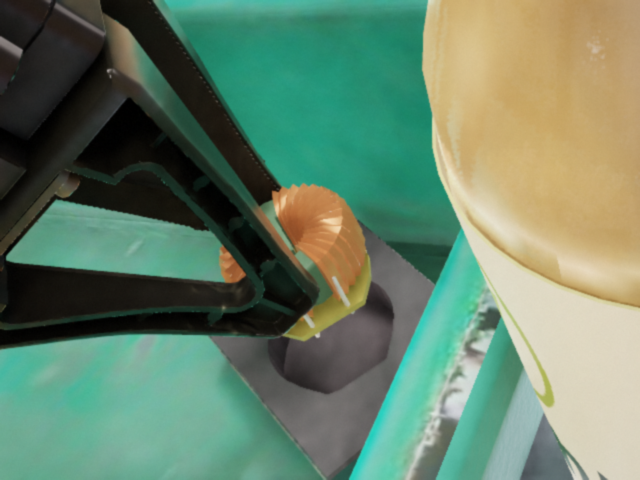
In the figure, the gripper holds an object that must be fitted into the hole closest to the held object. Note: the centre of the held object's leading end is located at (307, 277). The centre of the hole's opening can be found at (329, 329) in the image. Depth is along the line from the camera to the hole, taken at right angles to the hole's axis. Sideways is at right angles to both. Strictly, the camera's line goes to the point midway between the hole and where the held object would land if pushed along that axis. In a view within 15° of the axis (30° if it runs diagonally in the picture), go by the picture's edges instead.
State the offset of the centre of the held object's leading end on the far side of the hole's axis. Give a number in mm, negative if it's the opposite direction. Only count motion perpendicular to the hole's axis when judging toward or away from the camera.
-1.1
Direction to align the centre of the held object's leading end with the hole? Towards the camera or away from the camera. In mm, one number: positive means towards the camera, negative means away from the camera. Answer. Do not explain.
-1.1
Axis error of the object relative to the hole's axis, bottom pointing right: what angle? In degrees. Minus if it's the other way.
0
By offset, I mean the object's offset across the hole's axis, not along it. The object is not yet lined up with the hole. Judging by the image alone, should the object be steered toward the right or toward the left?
Toward the left
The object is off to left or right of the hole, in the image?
Right
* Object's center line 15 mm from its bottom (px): (279, 232)
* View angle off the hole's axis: 44°
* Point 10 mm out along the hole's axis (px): (313, 302)
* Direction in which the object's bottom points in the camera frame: [0.38, 0.64, 0.66]
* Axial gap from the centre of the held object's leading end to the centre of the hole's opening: 18.5 mm
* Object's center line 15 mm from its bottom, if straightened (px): (280, 232)
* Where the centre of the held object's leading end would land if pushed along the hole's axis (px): (338, 327)
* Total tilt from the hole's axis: 0°
